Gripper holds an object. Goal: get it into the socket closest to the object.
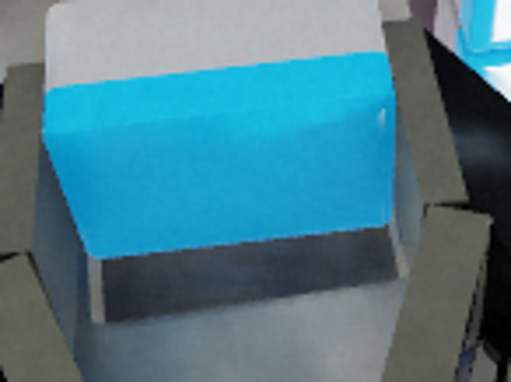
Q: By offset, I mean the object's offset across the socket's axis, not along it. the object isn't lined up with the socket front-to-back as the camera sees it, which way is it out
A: back, away from the camera

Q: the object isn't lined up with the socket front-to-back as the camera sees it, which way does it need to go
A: forward, toward the camera

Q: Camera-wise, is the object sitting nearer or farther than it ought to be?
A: farther

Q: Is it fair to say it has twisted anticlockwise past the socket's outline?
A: No

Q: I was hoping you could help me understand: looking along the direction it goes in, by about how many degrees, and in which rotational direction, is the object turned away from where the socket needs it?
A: 2° clockwise

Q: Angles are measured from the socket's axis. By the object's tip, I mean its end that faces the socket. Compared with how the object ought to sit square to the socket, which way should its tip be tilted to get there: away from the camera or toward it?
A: Away from the camera
